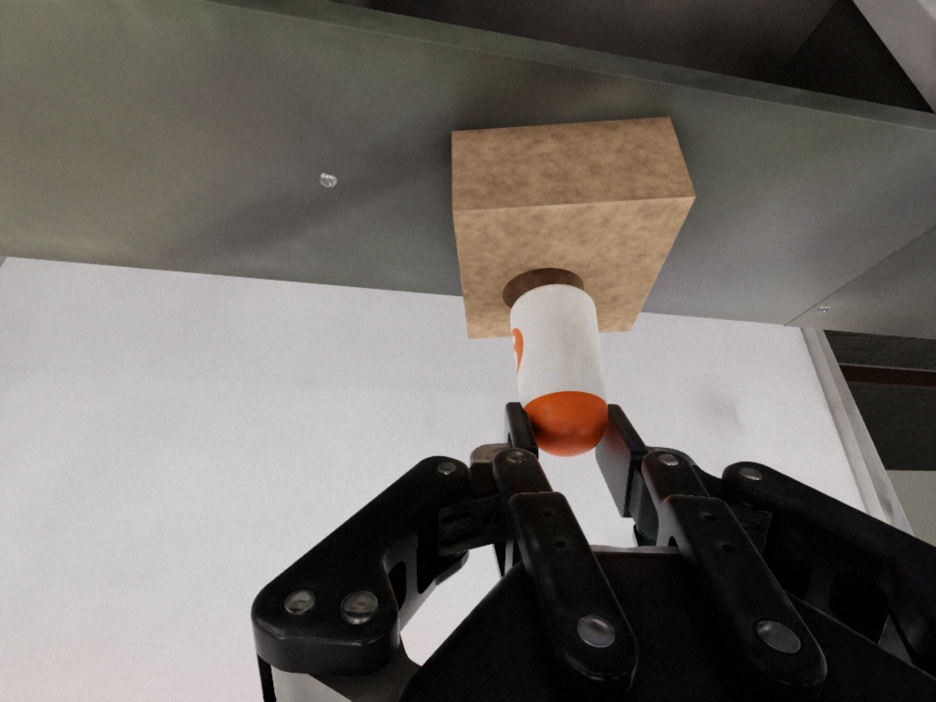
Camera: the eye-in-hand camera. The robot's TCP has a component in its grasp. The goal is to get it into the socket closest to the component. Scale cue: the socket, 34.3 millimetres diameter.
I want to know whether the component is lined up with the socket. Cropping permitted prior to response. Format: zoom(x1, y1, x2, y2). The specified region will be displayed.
zoom(320, 150, 710, 540)
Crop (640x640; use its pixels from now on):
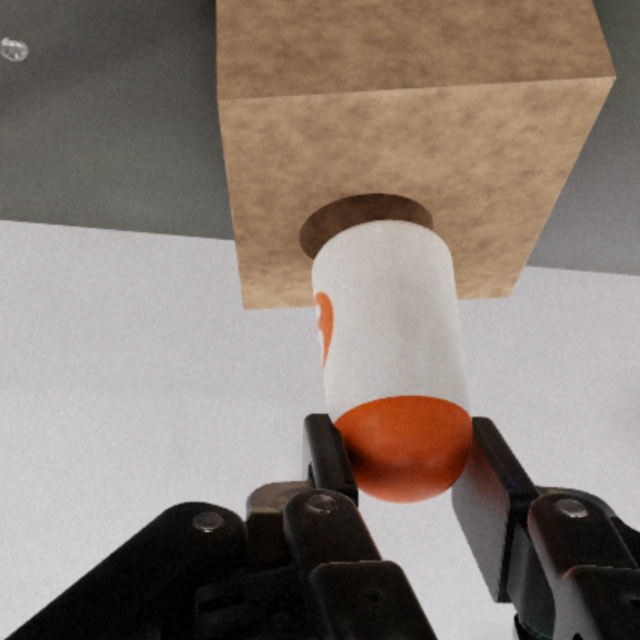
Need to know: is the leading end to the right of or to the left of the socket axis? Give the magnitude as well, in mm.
2.7 mm right
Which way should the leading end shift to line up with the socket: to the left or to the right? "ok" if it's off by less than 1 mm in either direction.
Left
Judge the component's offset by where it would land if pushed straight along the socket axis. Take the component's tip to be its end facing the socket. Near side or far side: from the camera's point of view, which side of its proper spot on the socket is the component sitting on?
Near side
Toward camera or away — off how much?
5.9 mm toward the camera.
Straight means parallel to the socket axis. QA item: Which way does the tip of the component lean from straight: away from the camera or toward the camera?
The tip leans 9° away from the camera.
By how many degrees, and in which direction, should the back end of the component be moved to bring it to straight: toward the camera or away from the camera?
9°, away from the camera
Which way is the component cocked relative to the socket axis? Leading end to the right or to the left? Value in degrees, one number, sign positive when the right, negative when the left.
0
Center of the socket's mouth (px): (365, 234)
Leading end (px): (379, 262)
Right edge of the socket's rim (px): (433, 225)
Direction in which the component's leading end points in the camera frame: [0.01, -0.81, 0.59]
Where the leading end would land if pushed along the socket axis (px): (374, 220)
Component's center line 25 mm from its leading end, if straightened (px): (390, 355)
